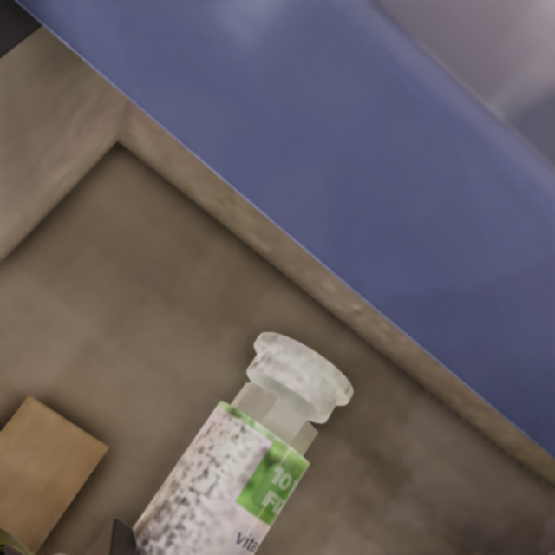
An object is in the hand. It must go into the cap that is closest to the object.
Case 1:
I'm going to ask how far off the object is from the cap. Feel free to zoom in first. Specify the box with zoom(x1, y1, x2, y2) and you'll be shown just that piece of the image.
zoom(140, 225, 470, 555)
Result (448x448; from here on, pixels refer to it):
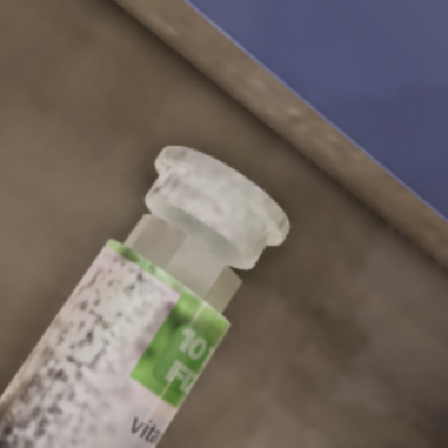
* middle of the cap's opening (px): (197, 233)
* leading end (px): (192, 246)
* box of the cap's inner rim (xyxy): [147, 197, 249, 268]
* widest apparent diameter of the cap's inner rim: 122 px
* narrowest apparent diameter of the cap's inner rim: 25 px
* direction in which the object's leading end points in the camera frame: [0.56, -0.77, 0.29]
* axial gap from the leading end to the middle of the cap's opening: 6.1 mm
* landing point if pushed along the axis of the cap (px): (208, 221)
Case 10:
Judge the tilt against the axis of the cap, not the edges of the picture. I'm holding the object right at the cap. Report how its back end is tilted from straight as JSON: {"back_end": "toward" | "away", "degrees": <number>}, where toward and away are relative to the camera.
{"back_end": "away", "degrees": 4}
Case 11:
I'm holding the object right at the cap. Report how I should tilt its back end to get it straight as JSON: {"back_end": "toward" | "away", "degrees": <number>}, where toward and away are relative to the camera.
{"back_end": "toward", "degrees": 4}
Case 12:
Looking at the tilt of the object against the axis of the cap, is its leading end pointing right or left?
right
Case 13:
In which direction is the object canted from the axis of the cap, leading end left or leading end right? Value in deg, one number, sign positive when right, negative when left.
2
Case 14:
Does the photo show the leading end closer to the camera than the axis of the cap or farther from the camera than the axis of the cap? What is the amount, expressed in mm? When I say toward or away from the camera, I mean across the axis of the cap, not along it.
16.4 mm closer
